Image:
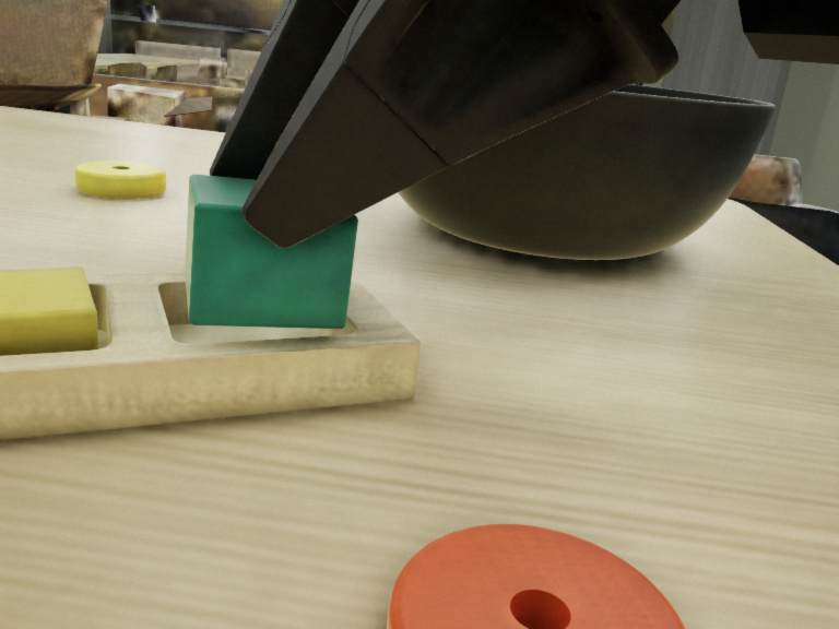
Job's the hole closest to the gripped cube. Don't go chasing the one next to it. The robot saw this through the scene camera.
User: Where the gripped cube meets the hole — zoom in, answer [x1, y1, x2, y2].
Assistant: [120, 70, 550, 500]
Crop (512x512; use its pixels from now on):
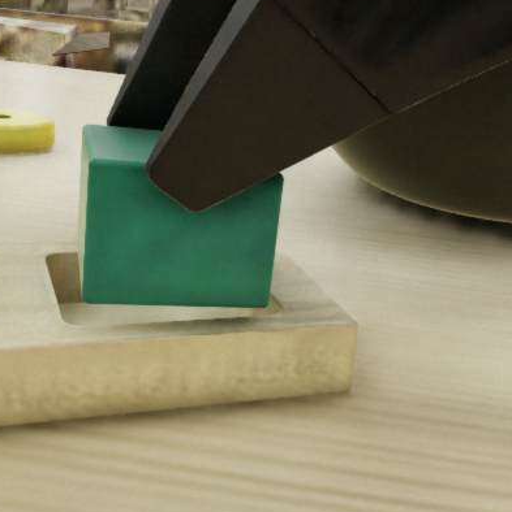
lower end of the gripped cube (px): (167, 276)
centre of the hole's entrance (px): (159, 281)
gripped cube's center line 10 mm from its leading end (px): (171, 225)
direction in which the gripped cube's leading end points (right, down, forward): [-0.14, 0.94, 0.31]
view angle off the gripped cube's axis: 71 degrees
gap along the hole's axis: 0.003 m
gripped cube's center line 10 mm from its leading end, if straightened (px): (169, 225)
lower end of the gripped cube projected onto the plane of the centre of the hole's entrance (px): (167, 290)
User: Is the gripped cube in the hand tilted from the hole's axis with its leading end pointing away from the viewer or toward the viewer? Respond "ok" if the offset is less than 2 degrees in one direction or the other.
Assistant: ok
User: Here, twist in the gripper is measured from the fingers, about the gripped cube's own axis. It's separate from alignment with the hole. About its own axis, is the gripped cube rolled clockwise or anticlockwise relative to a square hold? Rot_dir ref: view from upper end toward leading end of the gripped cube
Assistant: clockwise
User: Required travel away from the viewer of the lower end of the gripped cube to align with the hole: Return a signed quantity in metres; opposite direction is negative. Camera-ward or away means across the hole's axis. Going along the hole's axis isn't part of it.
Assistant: +0.005
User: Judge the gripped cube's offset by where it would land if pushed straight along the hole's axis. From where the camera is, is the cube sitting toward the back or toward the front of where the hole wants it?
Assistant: front
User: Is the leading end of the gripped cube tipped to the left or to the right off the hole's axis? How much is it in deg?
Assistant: 3 degrees left
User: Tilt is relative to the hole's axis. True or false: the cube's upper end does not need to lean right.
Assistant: true
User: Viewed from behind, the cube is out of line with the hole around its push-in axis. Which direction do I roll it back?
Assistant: Counterclockwise
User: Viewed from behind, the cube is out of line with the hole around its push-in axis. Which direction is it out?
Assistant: Clockwise
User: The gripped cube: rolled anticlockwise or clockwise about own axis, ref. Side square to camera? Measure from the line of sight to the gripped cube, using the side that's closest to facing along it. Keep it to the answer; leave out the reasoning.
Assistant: anticlockwise
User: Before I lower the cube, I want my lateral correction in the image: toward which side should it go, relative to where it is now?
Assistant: The left.
